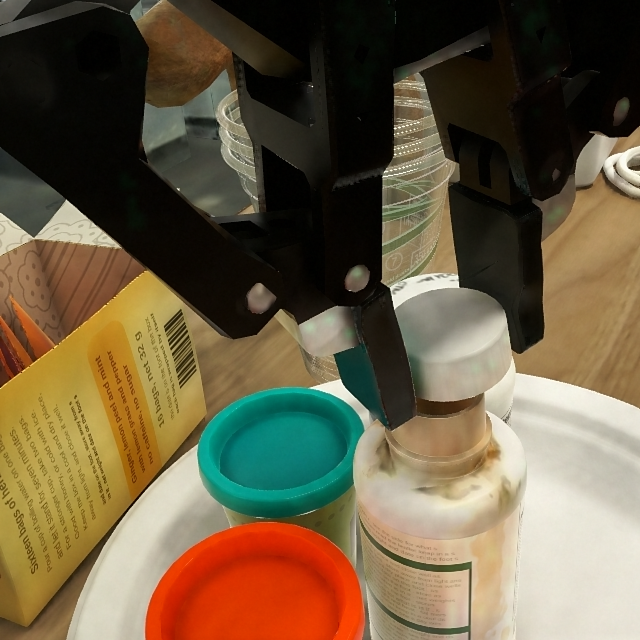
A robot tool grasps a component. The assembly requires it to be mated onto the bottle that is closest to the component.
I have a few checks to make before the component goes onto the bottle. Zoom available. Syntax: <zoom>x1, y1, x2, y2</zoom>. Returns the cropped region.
<zoom>350, 260, 590, 500</zoom>
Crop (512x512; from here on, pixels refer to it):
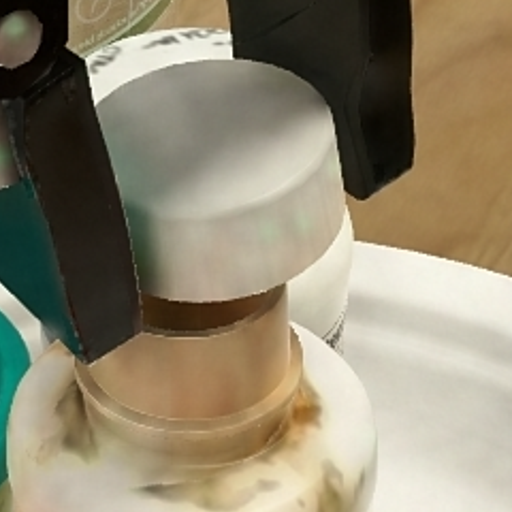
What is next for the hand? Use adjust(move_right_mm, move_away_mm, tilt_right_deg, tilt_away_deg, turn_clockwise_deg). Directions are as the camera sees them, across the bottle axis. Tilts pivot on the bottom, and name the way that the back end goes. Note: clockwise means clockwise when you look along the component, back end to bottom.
adjust(-2.9, 0.2, 7, 5, 0)
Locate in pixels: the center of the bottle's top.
(186, 273)
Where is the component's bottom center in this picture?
(213, 215)
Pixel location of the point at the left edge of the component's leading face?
(85, 226)
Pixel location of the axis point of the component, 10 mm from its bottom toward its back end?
(201, 140)
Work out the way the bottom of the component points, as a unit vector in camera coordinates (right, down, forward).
[0.22, 0.79, 0.57]
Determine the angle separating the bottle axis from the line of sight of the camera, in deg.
53
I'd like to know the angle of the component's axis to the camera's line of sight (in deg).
50
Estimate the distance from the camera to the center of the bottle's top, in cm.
17.7 cm
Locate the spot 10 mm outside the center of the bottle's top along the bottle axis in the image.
(185, 197)
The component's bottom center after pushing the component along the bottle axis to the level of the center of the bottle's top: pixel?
(212, 274)
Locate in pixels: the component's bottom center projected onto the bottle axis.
(185, 214)
